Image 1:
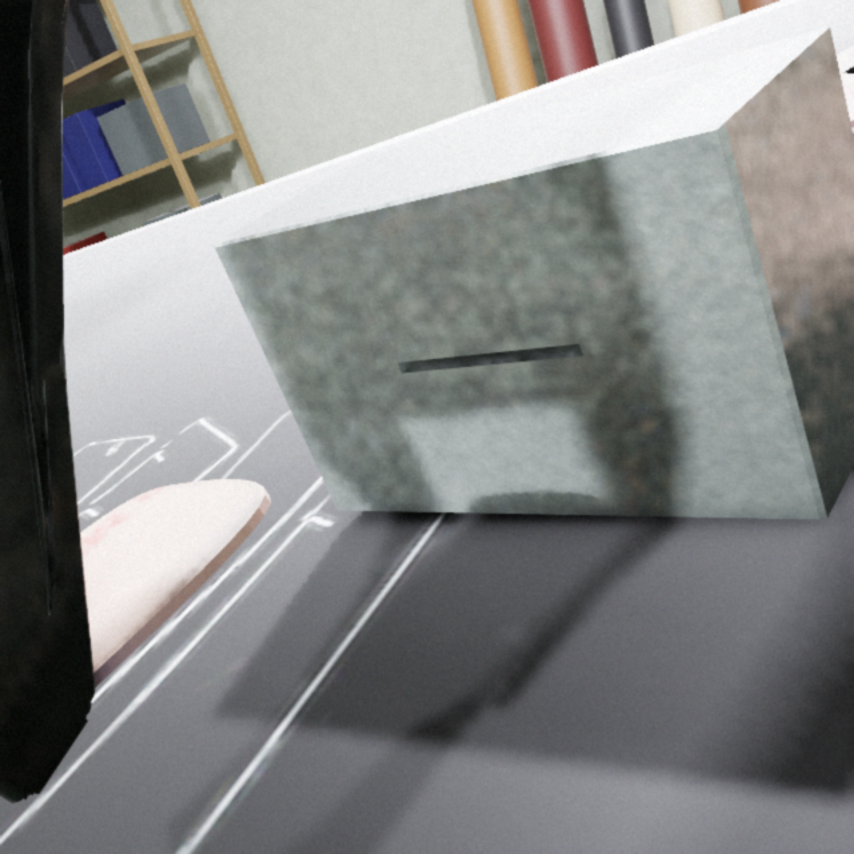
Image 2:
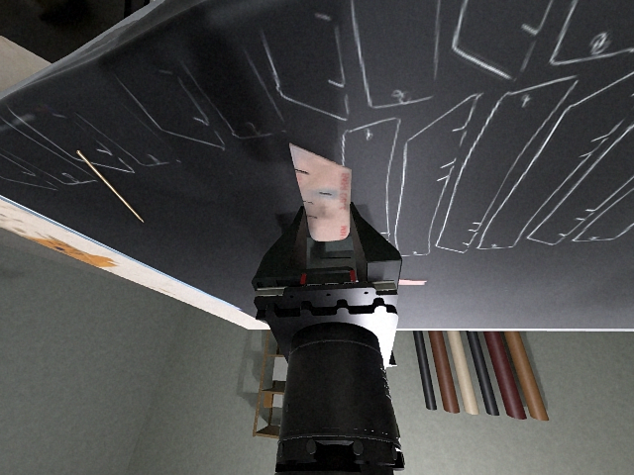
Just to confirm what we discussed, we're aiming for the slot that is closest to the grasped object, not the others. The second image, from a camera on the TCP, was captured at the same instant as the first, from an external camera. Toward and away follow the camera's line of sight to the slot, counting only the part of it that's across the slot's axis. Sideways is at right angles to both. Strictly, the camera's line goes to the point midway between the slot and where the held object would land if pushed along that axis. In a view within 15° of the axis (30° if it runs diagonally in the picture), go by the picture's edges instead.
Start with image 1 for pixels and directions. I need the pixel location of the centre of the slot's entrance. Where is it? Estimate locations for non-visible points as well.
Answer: x=484, y=359
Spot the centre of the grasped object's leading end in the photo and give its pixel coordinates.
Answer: x=206, y=484
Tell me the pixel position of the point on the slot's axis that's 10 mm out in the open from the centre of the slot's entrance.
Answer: x=456, y=385
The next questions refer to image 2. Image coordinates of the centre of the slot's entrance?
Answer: x=335, y=257
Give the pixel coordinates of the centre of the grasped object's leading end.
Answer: x=331, y=240
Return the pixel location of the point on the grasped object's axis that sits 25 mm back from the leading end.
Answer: x=328, y=224
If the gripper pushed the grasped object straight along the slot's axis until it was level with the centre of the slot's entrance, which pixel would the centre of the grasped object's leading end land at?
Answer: x=337, y=267
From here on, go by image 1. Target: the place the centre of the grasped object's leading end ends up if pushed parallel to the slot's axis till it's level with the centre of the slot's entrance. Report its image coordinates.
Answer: x=443, y=293
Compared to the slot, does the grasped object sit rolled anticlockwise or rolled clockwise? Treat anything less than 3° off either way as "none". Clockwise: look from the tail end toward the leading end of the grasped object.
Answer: Anticlockwise
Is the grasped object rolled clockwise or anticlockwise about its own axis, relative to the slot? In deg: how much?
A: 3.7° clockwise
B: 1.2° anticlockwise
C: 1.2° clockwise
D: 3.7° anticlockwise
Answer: D
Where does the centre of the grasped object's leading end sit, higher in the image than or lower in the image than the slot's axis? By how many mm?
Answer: 14 mm higher
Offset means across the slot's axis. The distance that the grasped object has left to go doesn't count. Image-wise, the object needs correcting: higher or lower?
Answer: Lower
